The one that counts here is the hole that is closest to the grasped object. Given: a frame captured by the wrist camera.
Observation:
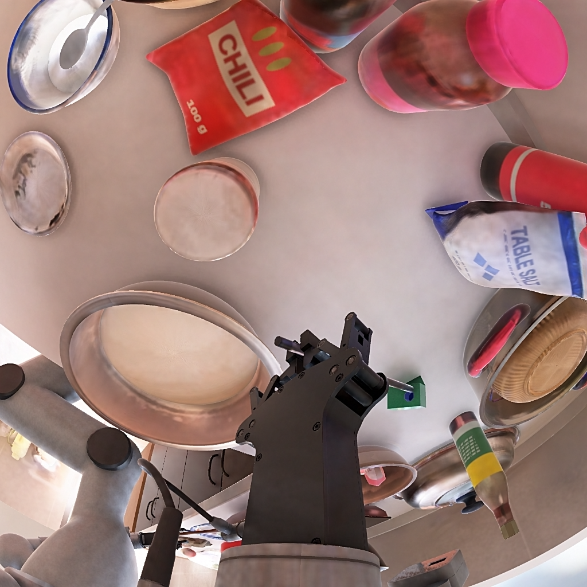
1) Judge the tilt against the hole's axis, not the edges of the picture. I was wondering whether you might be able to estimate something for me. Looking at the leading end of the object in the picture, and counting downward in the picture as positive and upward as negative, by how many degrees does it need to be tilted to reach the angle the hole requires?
+2°
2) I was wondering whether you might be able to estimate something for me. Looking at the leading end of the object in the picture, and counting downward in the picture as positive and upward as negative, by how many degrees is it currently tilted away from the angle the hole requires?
-2°
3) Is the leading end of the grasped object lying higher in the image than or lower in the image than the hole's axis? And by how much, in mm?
Higher, 8.8 mm
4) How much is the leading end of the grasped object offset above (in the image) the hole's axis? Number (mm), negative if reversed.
8.8
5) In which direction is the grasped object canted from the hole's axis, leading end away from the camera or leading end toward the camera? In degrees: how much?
0 degrees
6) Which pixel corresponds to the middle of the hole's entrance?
(409, 395)
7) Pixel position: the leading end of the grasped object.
(411, 389)
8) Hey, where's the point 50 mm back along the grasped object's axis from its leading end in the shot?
(397, 384)
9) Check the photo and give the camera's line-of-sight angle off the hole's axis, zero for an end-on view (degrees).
20 degrees
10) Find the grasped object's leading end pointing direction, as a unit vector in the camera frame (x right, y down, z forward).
[0.64, 0.37, 0.67]
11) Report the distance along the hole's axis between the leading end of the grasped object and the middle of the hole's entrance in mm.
Unclear from this far: probably 0 to 31 mm. A closer look would settle it.
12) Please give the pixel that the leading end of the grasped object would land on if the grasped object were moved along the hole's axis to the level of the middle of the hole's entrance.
(411, 389)
